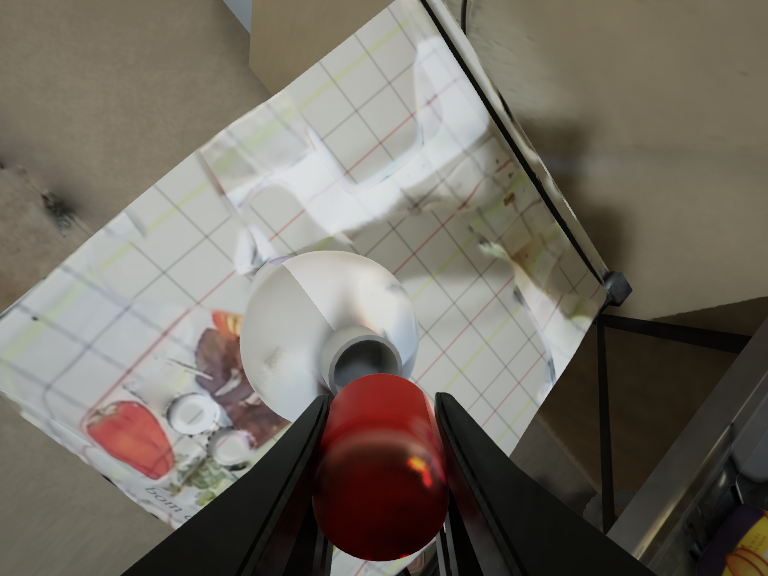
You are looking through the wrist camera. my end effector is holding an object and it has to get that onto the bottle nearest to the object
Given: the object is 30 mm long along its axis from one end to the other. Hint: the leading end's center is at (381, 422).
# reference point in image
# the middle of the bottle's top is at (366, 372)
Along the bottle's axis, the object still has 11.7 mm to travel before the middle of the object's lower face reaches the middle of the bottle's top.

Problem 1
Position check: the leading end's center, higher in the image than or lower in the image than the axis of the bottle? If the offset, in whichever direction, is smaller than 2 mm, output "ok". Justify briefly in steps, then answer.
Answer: Leading end at (381, 422), bottle at (366, 372)
Gap along the axis ≈ 11.7 mm
Pushed straight on, it lands at (367, 404)
Its miss has a component of 32.2 px toward the bottom of the picture
Scale that way ≈ 3.34 px/mm
Offset = 32.2 / 3.34 = 9.6 mm
Answer: lower
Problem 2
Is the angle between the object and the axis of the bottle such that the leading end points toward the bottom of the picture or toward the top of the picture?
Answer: up
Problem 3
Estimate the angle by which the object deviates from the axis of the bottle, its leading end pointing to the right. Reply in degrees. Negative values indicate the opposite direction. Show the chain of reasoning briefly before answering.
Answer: Leading end at (381, 422)
30 mm back along its center line: (381, 509)
If it were straight, that would be at (435, 492)
The difference has a component of 51.7 px to the left
At about 5.18 px/mm, that's 51.7 / 5.18 = 10.0 mm
Its rear end leans asin(10.0 / 30) = 19° that way, so its leading end points to the right
Answer: 19
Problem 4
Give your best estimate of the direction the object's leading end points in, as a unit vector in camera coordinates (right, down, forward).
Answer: [-0.01, -0.16, 0.99]
